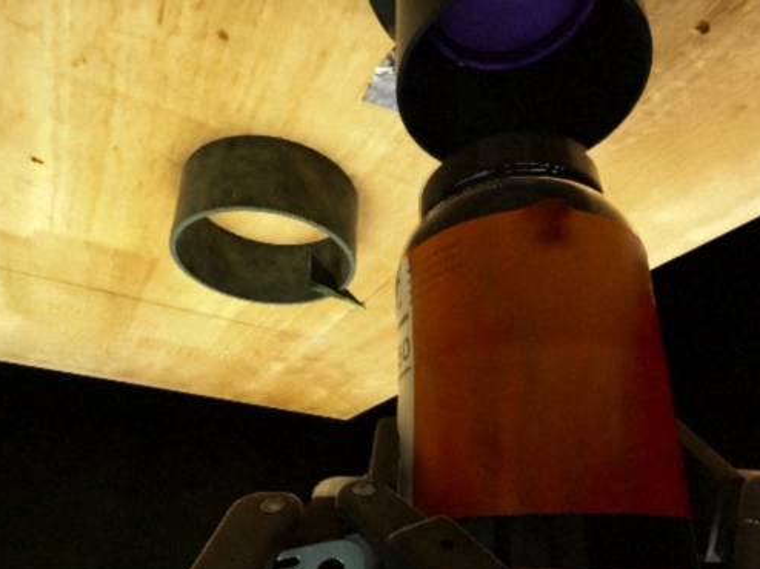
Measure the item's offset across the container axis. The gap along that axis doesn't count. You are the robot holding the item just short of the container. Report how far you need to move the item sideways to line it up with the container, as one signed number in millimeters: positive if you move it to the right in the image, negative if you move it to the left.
+6.2 mm
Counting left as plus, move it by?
-6.2 mm
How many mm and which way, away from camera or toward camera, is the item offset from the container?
5.9 mm away from the camera.
